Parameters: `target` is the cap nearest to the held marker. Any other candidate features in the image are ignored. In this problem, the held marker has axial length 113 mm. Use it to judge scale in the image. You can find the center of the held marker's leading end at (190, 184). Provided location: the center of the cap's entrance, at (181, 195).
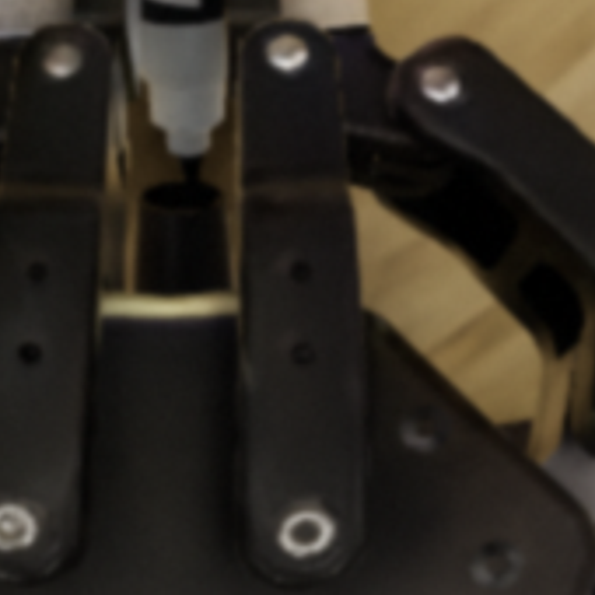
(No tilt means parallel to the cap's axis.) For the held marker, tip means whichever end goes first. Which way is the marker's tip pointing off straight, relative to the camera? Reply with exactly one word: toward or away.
away
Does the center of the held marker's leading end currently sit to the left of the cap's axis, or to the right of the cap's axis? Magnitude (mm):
1.5 mm right
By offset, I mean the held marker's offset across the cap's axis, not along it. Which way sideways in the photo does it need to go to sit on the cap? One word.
left
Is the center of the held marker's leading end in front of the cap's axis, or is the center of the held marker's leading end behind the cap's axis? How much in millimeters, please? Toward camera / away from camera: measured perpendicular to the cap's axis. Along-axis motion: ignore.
1.6 mm behind
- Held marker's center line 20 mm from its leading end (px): (187, 79)
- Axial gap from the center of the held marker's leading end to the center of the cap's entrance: 1.5 mm
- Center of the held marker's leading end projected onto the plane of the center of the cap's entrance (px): (190, 191)
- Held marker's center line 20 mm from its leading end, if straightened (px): (188, 76)
